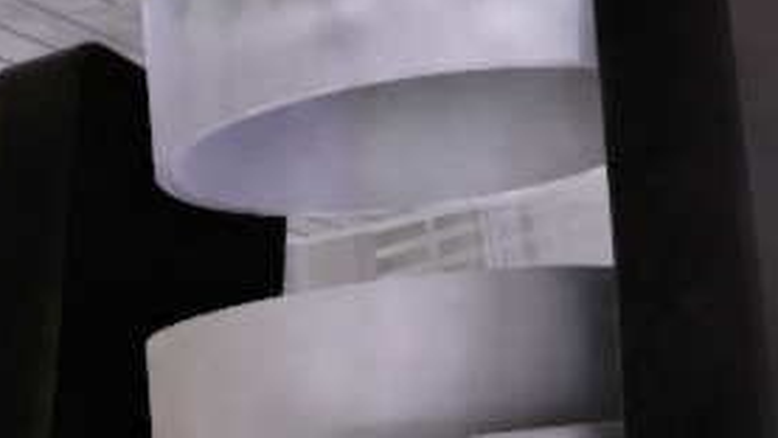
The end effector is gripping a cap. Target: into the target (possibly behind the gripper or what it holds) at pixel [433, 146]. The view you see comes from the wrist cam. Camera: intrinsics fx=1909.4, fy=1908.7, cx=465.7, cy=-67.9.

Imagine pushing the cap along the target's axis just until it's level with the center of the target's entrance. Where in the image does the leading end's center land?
[387, 162]
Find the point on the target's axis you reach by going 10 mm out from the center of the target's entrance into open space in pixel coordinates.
[457, 332]
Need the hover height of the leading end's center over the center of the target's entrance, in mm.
8 mm
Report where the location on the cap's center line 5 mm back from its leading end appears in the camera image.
[416, 412]
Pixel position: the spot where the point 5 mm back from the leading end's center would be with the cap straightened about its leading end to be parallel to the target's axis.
[417, 412]
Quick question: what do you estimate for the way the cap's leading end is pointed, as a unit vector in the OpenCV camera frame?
[-0.13, -0.94, 0.32]
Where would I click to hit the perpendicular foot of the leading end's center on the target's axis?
[453, 303]
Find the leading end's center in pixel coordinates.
[405, 316]
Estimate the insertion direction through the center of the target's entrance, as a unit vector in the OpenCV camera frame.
[-0.13, -0.93, 0.35]
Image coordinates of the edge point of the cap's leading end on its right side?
[659, 284]
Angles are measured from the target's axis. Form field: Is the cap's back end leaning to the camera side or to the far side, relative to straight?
The back end leans 1.6° to the far side.
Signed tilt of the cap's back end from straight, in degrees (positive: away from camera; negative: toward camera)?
+1.6°
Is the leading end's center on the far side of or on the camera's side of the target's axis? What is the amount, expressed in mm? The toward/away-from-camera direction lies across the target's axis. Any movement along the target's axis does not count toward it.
Far side, 2 mm
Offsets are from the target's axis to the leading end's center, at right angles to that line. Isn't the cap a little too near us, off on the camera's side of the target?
No
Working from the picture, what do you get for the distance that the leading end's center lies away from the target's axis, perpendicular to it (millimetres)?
3 mm
